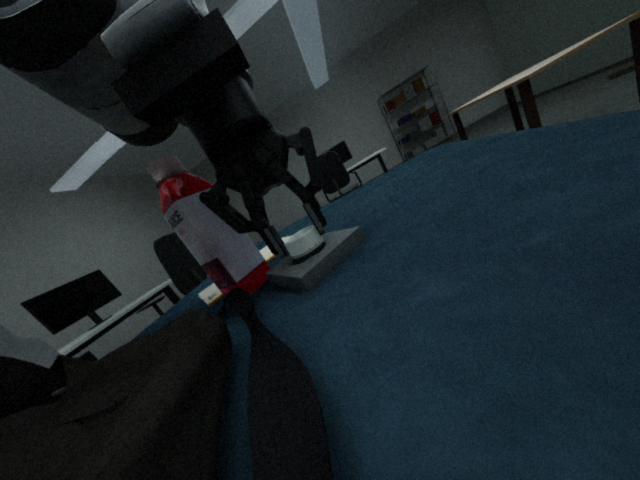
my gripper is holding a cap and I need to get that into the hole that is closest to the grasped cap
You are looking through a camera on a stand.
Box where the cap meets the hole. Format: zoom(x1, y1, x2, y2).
zoom(260, 190, 360, 290)
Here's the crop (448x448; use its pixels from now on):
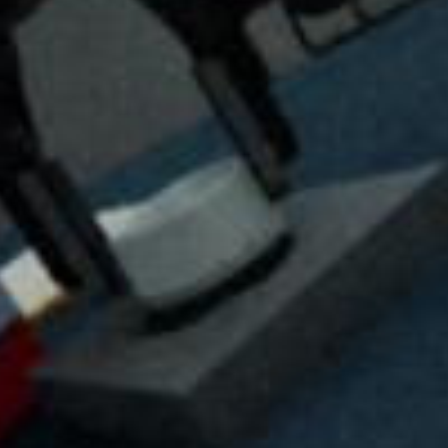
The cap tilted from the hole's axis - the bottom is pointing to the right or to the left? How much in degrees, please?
Right, 1°
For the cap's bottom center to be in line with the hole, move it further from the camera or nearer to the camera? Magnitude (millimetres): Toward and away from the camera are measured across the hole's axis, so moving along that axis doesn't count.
Hard to tell from this view: probably between 18.0 mm nearer and 1.0 mm nearer. I'd look again from closer, or from another side.
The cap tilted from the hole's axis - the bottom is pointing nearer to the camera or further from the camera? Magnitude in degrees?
Nearer, 1°
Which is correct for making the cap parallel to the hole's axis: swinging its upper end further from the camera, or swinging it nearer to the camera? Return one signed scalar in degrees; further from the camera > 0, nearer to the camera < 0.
-1
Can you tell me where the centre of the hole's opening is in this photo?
(218, 281)
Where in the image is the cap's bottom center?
(215, 262)
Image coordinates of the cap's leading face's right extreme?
(284, 218)
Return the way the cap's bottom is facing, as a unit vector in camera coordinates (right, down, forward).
[0.51, 0.83, 0.23]
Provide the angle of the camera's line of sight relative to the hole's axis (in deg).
75°
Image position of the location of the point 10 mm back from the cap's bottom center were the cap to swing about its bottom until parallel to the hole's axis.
(194, 228)
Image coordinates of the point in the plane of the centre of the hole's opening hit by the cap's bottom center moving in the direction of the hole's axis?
(221, 271)
